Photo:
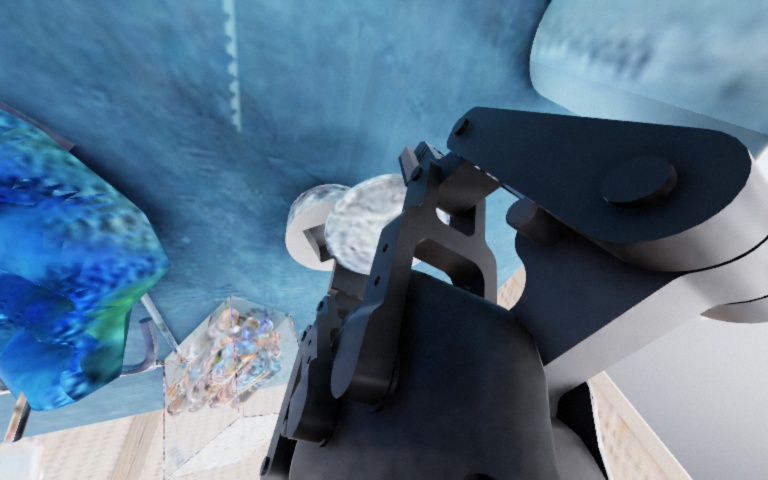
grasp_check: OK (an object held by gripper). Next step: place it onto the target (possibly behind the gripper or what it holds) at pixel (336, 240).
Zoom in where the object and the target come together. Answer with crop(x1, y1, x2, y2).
crop(210, 50, 520, 360)
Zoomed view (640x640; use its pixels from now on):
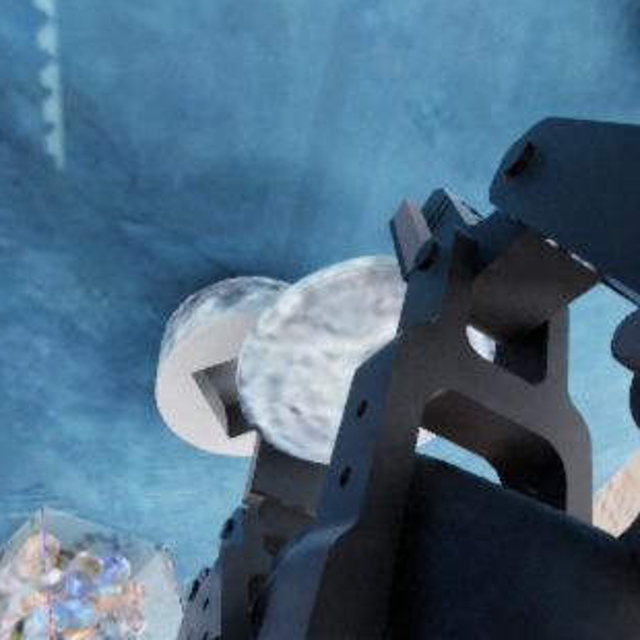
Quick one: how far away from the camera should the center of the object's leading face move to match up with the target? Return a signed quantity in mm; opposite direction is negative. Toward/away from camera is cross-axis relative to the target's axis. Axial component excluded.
+19.6
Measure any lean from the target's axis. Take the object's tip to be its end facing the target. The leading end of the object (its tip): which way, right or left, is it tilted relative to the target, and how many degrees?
Right, 4°
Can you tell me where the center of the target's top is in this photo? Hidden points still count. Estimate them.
(260, 392)
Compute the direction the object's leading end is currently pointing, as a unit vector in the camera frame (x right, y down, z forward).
[-0.22, -0.68, 0.70]
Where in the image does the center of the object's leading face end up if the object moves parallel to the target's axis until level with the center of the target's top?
(340, 313)
